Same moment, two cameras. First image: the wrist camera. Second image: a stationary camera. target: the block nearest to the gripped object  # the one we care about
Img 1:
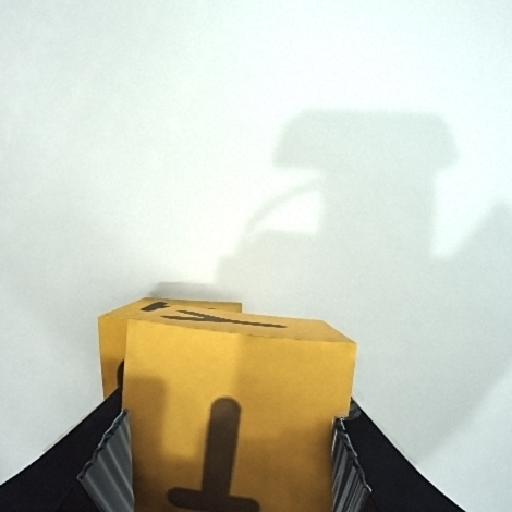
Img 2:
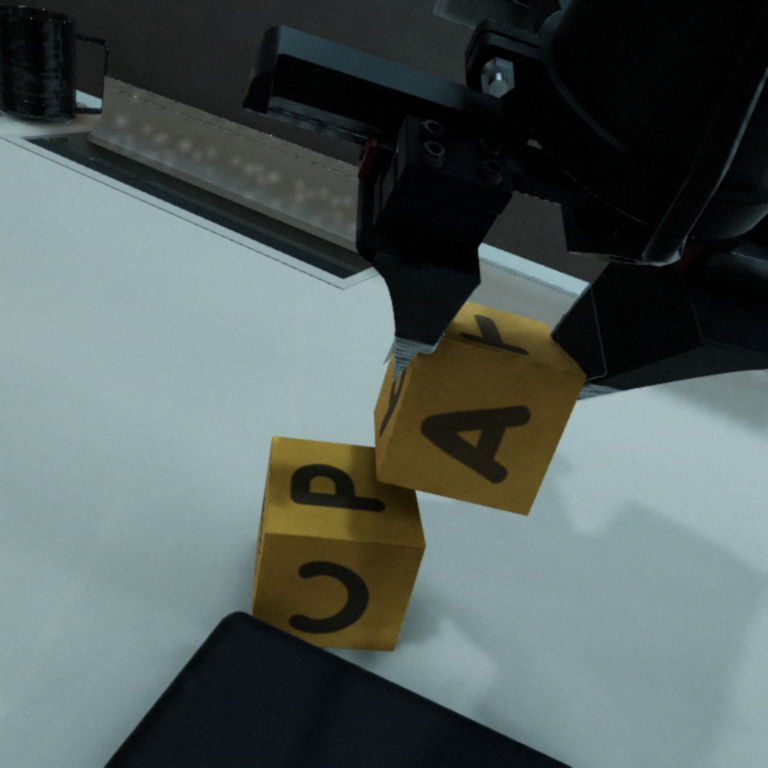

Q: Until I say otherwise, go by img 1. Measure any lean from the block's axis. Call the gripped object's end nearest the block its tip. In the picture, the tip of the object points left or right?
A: left
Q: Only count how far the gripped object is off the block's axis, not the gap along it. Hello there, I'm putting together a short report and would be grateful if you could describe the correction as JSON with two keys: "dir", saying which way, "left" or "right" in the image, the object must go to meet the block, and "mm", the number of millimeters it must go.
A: {"dir": "left", "mm": 33.2}
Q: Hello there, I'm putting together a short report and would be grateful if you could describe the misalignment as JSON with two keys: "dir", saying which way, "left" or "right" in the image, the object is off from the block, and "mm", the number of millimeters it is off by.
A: {"dir": "right", "mm": 33.2}
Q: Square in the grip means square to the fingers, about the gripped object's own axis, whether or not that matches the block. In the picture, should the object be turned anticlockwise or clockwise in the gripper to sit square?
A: anticlockwise
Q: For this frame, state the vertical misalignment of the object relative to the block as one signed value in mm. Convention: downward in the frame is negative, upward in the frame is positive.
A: +6.8 mm
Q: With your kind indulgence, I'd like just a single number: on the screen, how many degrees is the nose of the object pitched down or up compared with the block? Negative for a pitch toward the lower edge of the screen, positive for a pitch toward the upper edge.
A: -7°
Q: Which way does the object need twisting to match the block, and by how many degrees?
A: Counterclockwise, 5°
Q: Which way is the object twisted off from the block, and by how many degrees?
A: Clockwise, 5°
